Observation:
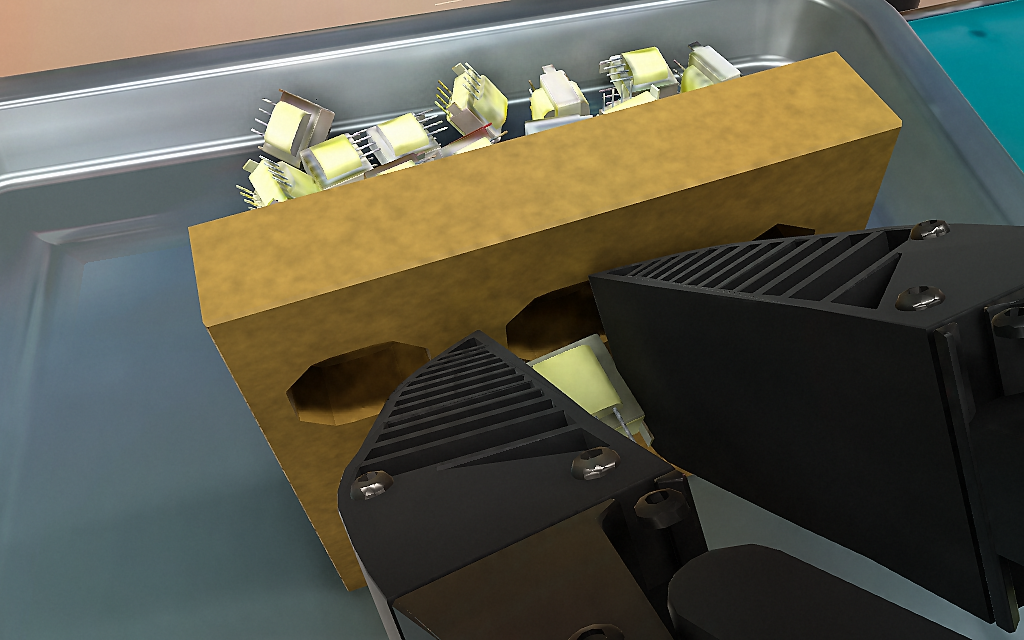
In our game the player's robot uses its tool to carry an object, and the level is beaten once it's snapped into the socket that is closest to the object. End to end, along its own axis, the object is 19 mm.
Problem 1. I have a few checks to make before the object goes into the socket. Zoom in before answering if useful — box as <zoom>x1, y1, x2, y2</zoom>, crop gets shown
<zoom>370, 160, 740, 530</zoom>
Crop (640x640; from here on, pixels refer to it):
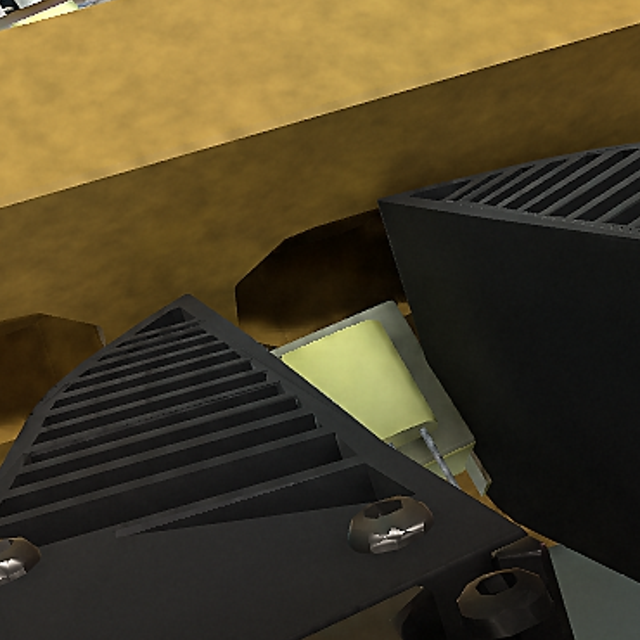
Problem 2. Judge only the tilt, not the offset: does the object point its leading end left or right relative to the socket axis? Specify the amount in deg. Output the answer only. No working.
left, 4°
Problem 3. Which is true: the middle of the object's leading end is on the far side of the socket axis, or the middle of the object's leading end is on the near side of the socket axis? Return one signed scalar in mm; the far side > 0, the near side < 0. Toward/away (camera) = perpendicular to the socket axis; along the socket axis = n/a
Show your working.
Leading end at [298, 352], socket at [351, 277]
Gap along the axis ≈ 3.6 mm
Pushed straight in, it lands at [284, 320]
Its miss has a component of 10.6 px to the far side
Scale that way ≈ 6.66 px/mm
Offset = 10.6 / 6.66 = 1.6 mm
So: 1.6
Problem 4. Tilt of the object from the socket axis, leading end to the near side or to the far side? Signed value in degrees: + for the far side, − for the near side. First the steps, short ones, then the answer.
If it were straight, the object would be seen about 57° from end-on
It's seen about 68° from end-on
Its tail end leans 68 - 57 = 11° to the far side, so its leading end points to the near side
So: -11
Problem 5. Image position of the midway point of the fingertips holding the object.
[337, 401]
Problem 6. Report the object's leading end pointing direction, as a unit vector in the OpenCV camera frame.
[-0.43, -0.80, 0.42]
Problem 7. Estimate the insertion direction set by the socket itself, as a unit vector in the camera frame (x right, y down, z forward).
[-0.32, -0.74, 0.60]
